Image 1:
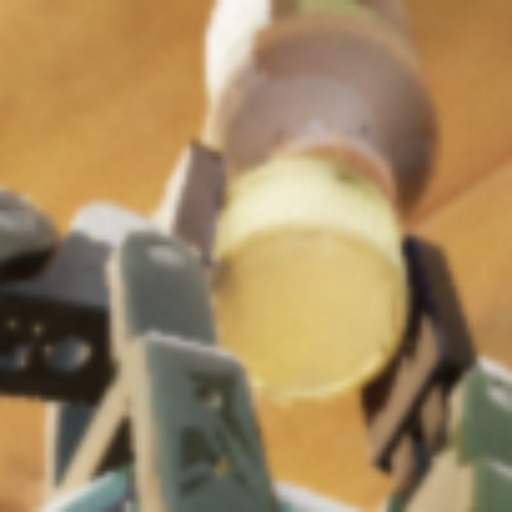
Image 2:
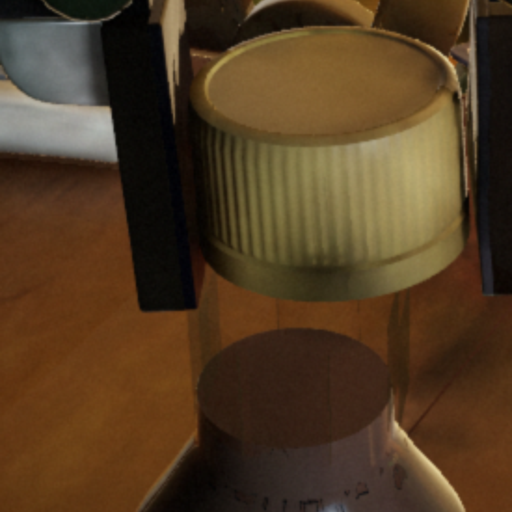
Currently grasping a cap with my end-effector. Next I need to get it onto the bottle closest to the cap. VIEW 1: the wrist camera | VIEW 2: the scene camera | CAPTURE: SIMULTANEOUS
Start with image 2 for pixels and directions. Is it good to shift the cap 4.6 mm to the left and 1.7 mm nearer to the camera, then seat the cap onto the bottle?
No. Swing the cap's tail end 2.7 degrees to the right and 3.8 degrees nearer to the camera, pivoting on its leading end. Then make that move, and push it straight on.
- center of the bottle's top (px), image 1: [329, 231]
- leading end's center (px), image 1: [301, 249]
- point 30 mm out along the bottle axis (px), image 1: [335, 308]
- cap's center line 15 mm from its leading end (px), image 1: [303, 294]
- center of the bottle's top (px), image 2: [299, 294]
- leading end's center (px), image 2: [335, 229]
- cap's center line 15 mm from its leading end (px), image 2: [327, 120]
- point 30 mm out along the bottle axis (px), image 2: [293, 83]
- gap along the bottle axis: 8.3 mm
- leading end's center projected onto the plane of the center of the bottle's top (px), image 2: [336, 285]
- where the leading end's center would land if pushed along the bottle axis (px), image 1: [301, 230]
